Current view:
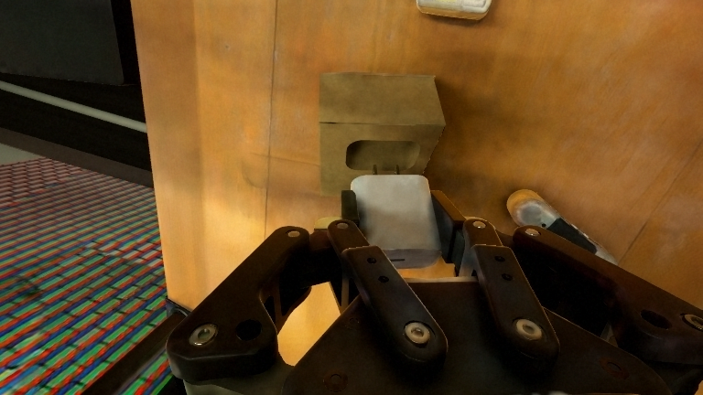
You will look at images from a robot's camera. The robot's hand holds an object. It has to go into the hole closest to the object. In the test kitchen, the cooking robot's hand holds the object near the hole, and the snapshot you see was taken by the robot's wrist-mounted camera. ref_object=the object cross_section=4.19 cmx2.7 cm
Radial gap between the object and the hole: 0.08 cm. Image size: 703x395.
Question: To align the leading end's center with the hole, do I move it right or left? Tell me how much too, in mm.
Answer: left, 1.2 mm
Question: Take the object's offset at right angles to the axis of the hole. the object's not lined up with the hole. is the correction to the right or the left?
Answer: to the left
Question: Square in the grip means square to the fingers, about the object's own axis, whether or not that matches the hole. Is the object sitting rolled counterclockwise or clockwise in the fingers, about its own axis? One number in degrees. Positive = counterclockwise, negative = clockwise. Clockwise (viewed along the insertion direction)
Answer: +1
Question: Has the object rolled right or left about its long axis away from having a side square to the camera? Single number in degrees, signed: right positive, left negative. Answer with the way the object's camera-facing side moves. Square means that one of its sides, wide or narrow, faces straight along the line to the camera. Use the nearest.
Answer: +12
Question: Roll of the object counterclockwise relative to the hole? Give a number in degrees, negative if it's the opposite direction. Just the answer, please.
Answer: +2
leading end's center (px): [385, 166]
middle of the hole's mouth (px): [382, 156]
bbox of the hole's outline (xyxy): [345, 140, 420, 170]
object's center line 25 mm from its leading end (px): [389, 202]
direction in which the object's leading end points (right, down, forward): [-0.04, -0.84, 0.54]
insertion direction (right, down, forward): [-0.04, -0.86, 0.51]
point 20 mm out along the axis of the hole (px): [385, 184]
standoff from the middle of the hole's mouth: 7.8 mm
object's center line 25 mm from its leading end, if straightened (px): [389, 203]
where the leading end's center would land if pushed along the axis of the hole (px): [384, 155]
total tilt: 2°
